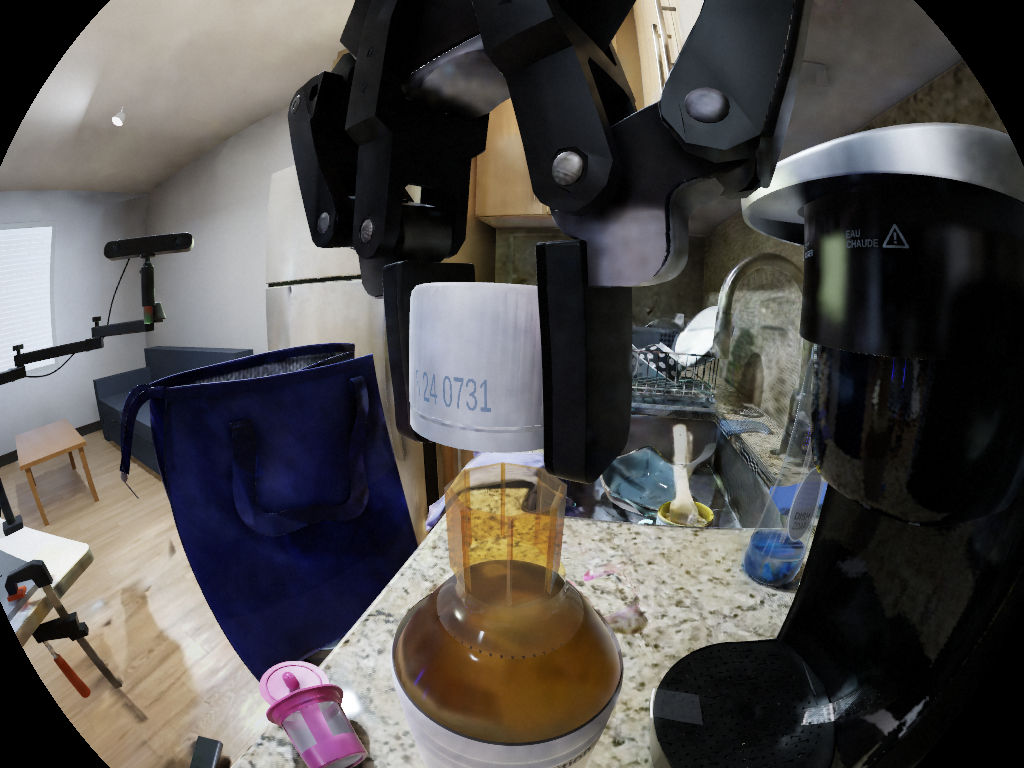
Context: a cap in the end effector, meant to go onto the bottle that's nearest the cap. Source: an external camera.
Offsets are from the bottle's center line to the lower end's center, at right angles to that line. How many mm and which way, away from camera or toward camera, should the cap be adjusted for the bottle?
3.6 mm away from the camera.
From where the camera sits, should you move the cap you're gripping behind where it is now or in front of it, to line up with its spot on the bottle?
Behind
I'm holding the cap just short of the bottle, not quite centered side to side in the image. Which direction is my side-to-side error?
Leftward.
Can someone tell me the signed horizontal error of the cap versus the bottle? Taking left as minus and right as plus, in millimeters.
-2.8 mm
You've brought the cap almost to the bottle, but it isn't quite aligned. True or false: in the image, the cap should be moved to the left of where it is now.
False
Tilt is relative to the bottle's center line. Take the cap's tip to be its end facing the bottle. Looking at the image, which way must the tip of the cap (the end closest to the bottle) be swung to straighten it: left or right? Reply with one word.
right
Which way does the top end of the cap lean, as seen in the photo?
Right
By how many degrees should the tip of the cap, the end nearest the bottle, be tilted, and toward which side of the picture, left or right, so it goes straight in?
2° to the right
